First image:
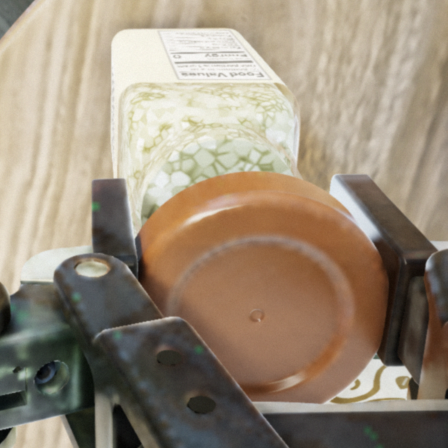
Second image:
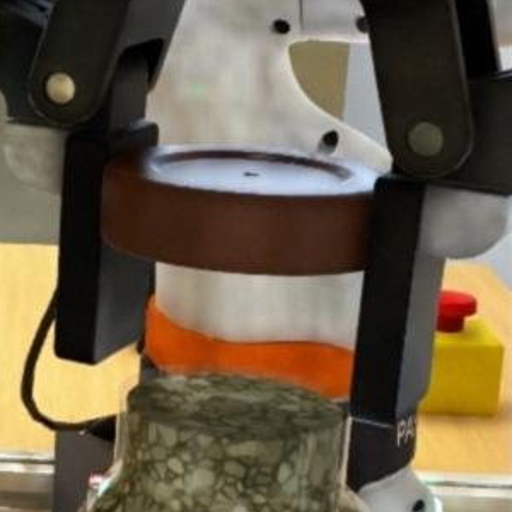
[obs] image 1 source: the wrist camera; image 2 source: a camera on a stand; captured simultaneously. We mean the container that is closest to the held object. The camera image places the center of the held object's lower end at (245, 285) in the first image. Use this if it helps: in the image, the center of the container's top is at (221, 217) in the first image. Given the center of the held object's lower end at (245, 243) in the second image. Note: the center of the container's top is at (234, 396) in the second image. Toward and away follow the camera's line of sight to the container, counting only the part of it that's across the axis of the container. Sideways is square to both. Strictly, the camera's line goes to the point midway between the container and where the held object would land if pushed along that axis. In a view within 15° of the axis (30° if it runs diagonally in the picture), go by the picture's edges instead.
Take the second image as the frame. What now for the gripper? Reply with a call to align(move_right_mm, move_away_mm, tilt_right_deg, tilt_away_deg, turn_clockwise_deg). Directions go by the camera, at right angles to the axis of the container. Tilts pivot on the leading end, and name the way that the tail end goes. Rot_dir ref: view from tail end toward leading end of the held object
align(0.2, 2.2, 0, -1, 0)
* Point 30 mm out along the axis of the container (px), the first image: (248, 286)
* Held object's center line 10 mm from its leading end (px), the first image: (256, 312)
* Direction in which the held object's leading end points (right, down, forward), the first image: [0.03, -0.34, 0.94]
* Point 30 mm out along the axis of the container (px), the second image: (249, 212)
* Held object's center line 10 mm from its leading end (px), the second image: (250, 179)
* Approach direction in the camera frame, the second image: [-0.04, 0.96, 0.26]
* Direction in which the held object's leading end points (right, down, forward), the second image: [-0.04, 0.97, 0.24]
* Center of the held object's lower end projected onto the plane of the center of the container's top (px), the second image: (232, 400)
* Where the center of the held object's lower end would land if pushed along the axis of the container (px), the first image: (223, 226)
